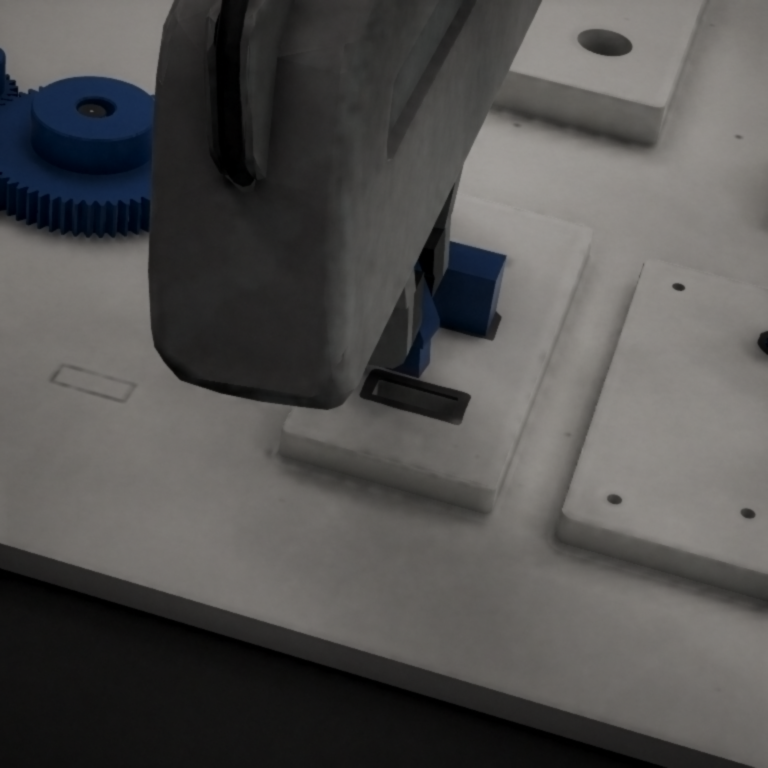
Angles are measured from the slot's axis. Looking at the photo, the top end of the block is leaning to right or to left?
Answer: left
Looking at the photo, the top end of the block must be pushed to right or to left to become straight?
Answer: right
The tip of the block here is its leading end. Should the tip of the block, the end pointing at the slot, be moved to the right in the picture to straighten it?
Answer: No
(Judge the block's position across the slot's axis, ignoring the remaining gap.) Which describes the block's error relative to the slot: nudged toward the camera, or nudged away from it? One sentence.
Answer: It's nudged away from the camera.
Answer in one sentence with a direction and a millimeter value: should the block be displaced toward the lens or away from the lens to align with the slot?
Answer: It should be displaced 6.6 mm toward the lens.
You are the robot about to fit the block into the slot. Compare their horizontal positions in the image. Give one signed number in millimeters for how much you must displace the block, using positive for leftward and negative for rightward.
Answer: -7.7 mm
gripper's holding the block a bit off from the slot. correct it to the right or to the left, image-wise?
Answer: to the right
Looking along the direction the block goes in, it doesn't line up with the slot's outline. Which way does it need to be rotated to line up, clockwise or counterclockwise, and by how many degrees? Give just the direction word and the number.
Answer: counterclockwise 8
